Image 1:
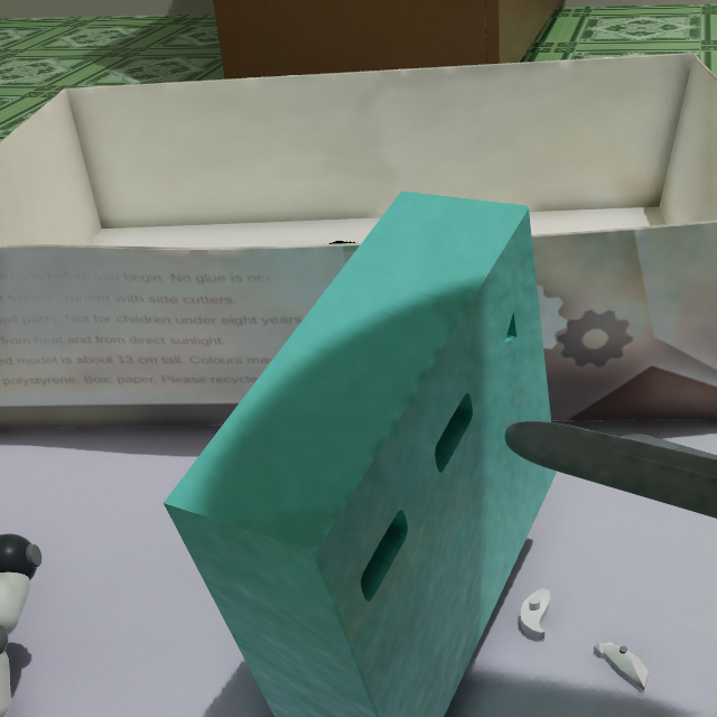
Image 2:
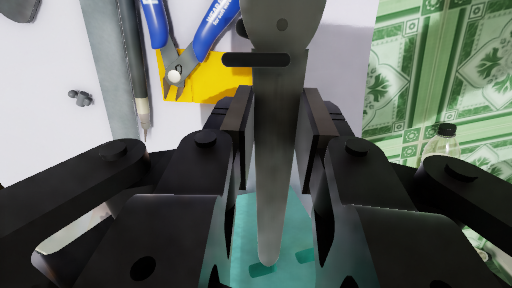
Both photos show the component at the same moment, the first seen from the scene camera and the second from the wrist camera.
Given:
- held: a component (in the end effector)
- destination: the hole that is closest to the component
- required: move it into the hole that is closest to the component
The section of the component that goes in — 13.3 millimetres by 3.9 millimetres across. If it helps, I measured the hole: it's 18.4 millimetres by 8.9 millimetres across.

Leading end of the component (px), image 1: (505, 432)
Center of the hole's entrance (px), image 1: (454, 432)
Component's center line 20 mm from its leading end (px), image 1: (604, 458)
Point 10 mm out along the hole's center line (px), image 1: (498, 442)
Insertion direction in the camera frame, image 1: [-0.87, -0.18, 0.46]
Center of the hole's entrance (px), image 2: (262, 268)
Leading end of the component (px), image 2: (268, 264)
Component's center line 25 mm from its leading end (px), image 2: (269, 236)
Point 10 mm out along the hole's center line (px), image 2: (263, 259)
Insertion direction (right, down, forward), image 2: [0.00, 0.86, 0.52]
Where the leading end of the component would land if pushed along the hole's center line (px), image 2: (267, 275)
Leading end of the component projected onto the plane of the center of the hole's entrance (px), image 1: (448, 419)

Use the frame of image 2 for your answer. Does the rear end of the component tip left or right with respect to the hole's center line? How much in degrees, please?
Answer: 0°

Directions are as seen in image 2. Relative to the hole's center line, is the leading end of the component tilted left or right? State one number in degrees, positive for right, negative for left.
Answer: 0

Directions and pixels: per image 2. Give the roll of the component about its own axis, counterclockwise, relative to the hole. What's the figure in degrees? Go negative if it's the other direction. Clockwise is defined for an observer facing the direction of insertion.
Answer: -15

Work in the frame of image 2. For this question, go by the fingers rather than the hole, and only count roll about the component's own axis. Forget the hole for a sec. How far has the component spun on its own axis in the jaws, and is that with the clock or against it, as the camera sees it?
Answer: 5 degrees against the clock

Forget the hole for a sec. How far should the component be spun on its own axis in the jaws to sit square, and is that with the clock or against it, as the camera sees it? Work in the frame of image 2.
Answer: 5 degrees with the clock

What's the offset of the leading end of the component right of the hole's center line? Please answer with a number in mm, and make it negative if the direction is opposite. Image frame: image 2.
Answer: 3.2

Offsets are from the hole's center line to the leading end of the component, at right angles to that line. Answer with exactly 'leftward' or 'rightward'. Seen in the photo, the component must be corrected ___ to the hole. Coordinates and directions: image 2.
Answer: leftward

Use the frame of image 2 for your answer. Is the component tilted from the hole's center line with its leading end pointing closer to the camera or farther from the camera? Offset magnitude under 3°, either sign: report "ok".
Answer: ok

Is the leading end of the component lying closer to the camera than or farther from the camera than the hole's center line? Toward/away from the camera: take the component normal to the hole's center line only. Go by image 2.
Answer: Closer

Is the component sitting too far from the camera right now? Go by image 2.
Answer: No
